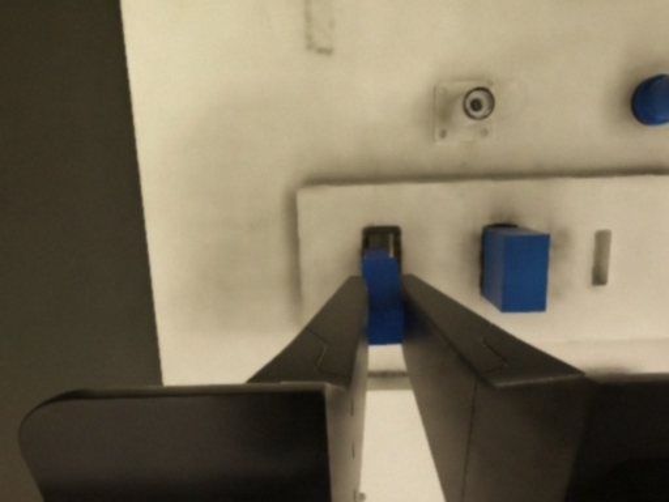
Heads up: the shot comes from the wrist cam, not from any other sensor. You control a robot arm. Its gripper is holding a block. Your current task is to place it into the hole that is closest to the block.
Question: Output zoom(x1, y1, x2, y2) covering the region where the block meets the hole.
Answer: zoom(290, 220, 460, 390)
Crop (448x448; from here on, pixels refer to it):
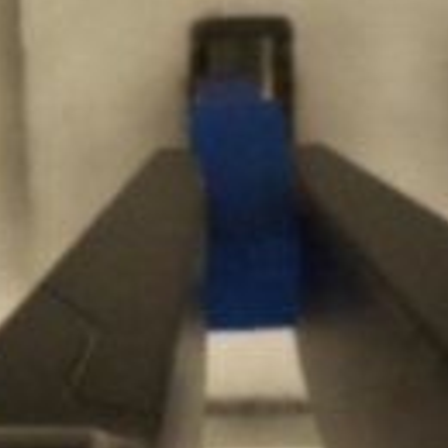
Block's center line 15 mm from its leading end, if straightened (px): (237, 185)
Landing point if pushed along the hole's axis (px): (223, 140)
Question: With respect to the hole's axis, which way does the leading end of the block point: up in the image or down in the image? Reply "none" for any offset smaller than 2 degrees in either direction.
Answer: Up
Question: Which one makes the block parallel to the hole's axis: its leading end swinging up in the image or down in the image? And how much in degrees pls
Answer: 14 degrees down
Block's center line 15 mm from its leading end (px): (238, 219)
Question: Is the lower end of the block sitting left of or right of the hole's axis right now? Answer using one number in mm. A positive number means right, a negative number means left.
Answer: -2
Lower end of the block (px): (226, 149)
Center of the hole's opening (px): (241, 120)
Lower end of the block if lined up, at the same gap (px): (245, 129)
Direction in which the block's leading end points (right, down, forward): [0.01, -0.41, 0.91]
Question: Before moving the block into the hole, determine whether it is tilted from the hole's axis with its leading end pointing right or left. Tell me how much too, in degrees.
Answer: 1 degree left
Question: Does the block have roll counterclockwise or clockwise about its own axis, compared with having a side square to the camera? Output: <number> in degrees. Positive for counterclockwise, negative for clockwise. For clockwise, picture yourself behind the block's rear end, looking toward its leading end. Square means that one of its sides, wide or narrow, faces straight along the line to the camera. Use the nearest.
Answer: -7
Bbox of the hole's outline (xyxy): [207, 36, 274, 202]
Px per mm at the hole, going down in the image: 8.5
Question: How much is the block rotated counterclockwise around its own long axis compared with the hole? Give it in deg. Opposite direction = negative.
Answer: 2
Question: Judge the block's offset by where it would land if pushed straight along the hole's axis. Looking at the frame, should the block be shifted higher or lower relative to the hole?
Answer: Higher
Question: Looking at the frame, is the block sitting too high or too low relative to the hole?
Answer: Too low
